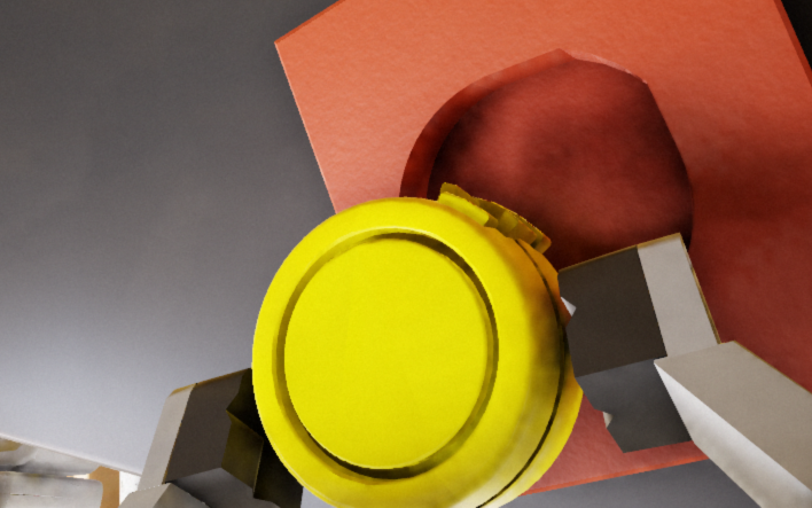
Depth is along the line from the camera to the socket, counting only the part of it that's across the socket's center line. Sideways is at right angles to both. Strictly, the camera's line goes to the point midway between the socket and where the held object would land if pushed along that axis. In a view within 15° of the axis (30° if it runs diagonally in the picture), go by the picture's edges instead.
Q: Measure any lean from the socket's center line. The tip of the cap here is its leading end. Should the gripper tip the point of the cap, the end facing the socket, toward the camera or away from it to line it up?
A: Toward the camera
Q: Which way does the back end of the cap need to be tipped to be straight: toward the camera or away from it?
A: The back end needs to be tipped away from the camera.
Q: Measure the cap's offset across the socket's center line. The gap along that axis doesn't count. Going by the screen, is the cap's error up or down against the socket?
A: The error is down on the screen.
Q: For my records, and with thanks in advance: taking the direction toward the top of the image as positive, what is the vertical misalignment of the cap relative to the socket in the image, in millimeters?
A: -14.3 mm
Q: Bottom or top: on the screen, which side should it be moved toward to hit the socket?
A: top
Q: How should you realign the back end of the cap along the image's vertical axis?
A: Tilt it down
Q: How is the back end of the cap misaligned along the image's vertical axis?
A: Tilted up
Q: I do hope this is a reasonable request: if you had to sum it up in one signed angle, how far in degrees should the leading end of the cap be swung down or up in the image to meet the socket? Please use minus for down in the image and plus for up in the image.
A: +15.9°
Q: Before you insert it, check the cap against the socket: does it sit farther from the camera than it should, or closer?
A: Farther
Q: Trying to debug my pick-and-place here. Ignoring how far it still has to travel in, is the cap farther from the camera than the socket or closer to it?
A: Farther
